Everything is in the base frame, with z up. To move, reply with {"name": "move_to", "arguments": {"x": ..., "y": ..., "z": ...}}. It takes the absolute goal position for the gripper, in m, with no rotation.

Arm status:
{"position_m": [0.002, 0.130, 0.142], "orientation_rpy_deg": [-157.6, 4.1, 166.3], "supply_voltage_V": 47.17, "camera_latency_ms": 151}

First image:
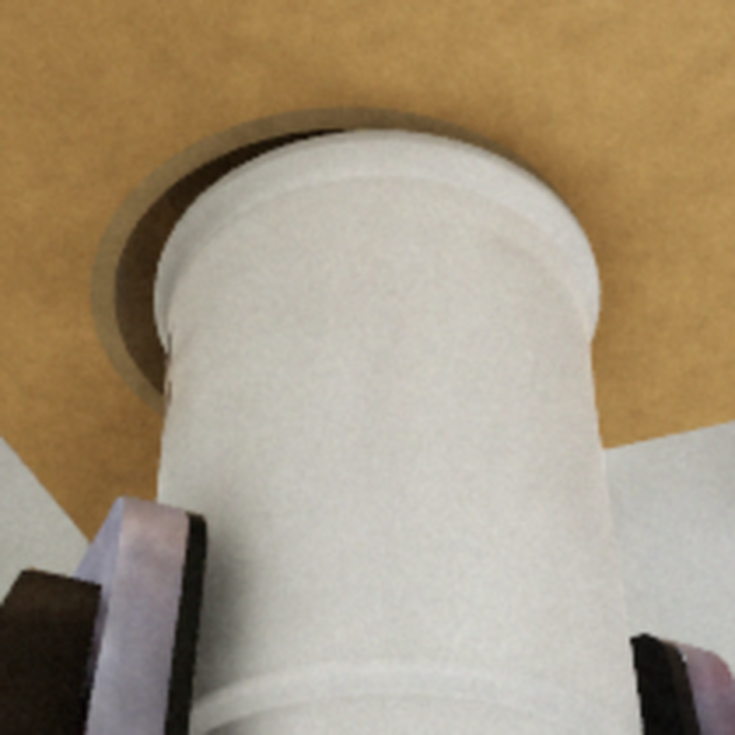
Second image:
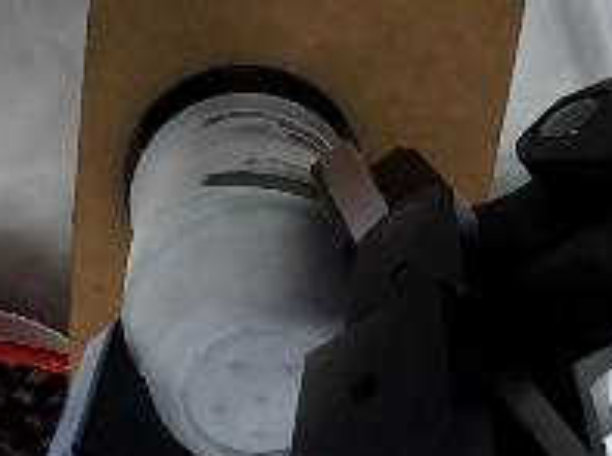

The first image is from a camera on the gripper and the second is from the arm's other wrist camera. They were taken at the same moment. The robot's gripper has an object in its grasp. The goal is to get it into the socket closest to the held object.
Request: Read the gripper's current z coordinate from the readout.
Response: 0.142
